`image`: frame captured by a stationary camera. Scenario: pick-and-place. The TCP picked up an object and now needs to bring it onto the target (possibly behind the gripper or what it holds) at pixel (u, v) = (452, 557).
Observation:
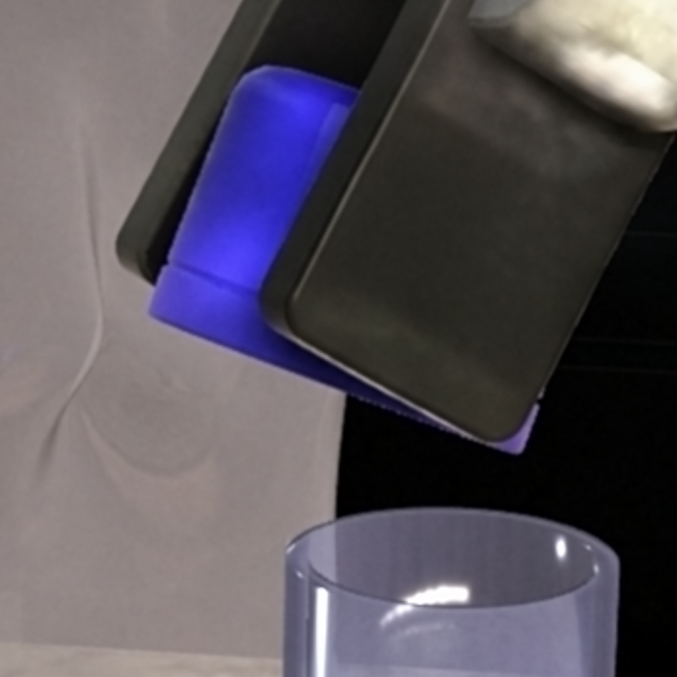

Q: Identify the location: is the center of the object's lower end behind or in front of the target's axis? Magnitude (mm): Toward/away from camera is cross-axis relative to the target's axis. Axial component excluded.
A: Behind, 14 mm
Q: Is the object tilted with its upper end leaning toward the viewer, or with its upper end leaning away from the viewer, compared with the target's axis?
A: Away
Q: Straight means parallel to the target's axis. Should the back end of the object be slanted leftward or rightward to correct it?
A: It should be slanted leftward.
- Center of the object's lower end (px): (333, 385)
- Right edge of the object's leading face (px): (520, 455)
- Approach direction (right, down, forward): [-0.04, 0.94, 0.35]
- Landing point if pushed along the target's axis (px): (330, 497)
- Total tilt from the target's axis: 25°
